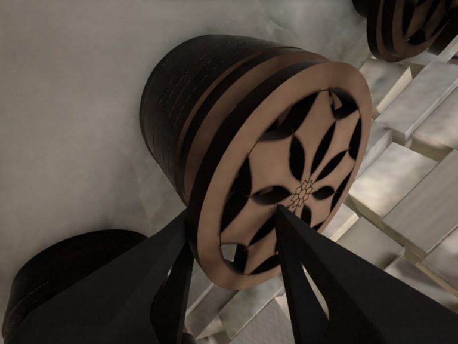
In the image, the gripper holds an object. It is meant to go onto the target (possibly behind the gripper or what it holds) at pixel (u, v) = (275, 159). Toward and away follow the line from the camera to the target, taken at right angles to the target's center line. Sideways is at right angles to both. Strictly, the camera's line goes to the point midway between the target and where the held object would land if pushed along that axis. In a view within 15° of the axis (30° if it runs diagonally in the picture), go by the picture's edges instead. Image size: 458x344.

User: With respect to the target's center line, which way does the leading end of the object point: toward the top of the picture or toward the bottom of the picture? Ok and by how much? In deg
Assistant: down, 9.0 deg

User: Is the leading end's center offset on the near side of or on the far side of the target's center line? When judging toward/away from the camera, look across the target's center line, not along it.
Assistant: near side

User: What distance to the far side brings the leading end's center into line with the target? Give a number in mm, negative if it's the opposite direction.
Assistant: 8.6
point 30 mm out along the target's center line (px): x=306, y=184
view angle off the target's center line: 54.8 deg
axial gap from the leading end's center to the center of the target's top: 26.9 mm
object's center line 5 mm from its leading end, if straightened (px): x=295, y=191
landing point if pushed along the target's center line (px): x=262, y=162
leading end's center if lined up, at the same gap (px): x=302, y=181
